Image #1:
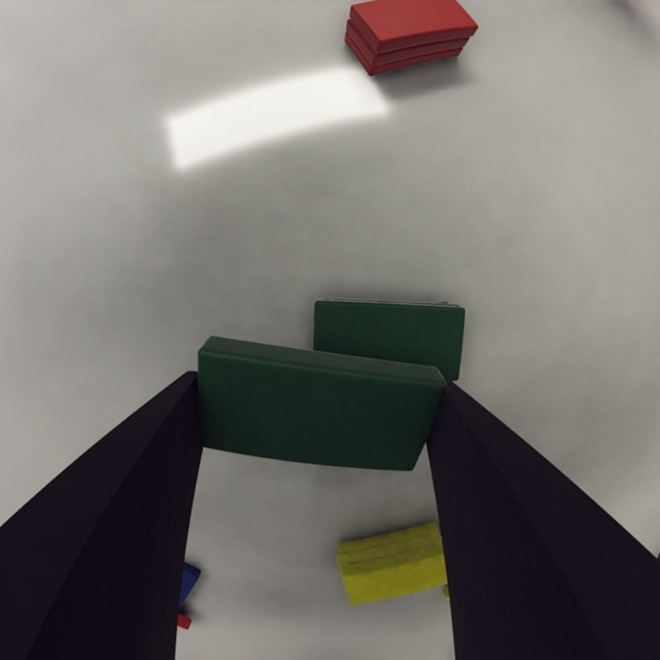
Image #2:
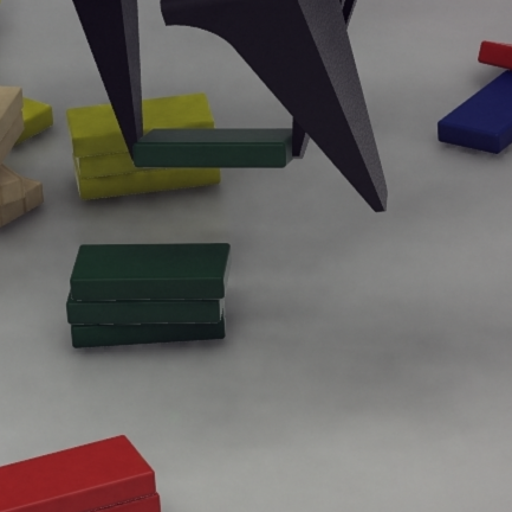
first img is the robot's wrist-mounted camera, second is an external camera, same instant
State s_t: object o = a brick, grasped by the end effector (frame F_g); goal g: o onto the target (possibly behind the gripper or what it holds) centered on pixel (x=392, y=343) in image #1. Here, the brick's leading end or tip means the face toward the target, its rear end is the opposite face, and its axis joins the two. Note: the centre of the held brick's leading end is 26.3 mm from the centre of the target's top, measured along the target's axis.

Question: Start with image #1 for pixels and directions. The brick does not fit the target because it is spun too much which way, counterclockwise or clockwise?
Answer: clockwise

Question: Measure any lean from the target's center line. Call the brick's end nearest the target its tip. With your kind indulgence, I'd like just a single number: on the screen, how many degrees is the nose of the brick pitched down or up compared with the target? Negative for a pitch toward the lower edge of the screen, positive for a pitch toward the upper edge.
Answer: +14°

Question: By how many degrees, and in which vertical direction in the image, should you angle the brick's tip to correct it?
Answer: 14° down

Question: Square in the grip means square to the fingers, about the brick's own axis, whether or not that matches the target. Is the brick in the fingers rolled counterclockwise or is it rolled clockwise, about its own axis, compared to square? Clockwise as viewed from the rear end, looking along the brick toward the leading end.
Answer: Clockwise

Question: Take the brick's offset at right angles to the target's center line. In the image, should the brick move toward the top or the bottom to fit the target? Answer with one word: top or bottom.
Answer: top

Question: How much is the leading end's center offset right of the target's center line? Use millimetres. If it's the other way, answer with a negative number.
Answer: -19.9

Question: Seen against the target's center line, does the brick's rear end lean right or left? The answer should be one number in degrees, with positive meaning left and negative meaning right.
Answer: 0
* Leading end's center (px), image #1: [317, 400]
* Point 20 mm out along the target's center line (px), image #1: [412, 359]
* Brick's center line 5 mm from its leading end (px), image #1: [317, 416]
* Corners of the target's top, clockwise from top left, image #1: [313, 299], [467, 307], [460, 382], [311, 380]
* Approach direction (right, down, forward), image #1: [-0.03, -0.13, 0.99]
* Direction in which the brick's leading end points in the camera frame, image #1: [-0.03, -0.37, 0.93]
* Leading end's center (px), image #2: [218, 160]
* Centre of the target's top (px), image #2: [150, 260]
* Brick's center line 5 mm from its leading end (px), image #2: [217, 142]
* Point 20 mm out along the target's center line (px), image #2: [144, 194]
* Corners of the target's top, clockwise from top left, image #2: [78, 242], [231, 240], [223, 277], [67, 279]
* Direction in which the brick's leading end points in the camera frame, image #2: [0.05, 0.97, 0.24]
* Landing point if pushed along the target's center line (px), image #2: [224, 247]
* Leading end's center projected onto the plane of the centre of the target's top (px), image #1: [317, 367]

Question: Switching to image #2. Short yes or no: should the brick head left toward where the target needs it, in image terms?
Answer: Yes

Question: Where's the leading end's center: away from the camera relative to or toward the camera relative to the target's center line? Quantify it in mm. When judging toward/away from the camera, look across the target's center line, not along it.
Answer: Away, 4.2 mm

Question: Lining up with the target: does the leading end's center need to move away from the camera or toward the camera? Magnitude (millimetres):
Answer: Toward, 4.2 mm
